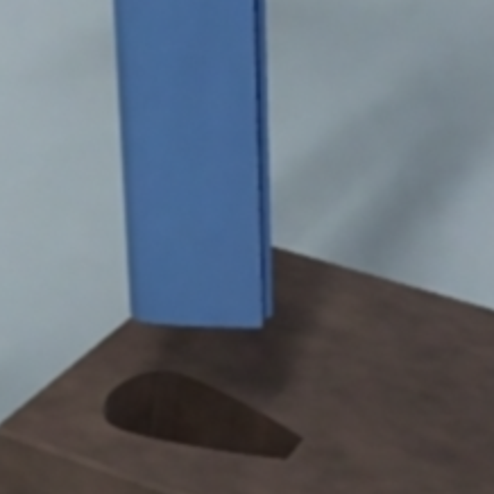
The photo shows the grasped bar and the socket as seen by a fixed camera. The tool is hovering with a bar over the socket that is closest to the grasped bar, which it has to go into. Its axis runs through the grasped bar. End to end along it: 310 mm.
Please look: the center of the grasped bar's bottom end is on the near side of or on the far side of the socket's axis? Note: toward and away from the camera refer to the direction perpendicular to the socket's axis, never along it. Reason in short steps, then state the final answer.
Bottom at (199, 311), socket at (202, 417)
Gap along the axis ≈ 9.7 mm
Pushed straight in, it lands at (187, 407)
Its miss has a component of 8.5 px to the far side
Scale that way ≈ 5.46 px/mm
Offset = 8.5 / 5.46 = 1.6 mm
=> Far side

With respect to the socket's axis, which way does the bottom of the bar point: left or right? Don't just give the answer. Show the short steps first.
Bottom at (199, 311)
20 mm back along its center line: (191, 95)
If it were straight, that would be at (228, 98)
The difference has a component of 37.0 px left
At about 11.82 px/mm, that's 37.0 / 11.82 = 3.1 mm
Its top leans asin(3.1 / 20) = 9° that way, so its bottom points right
=> Right
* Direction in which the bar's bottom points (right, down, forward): [0.05, 0.94, 0.33]
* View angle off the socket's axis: 61°
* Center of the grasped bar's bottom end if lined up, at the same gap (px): (216, 321)
